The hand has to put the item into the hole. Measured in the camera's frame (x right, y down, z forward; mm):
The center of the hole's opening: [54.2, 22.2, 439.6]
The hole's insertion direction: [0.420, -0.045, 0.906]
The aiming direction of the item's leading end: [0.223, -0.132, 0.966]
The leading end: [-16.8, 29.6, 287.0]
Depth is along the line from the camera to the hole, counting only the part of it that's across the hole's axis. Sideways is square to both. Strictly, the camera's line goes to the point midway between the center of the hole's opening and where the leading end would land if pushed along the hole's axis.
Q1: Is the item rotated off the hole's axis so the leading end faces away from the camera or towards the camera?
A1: Away

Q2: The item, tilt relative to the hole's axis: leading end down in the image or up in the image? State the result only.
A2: Up

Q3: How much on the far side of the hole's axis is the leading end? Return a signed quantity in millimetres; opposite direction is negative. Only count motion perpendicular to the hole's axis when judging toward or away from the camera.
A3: 0
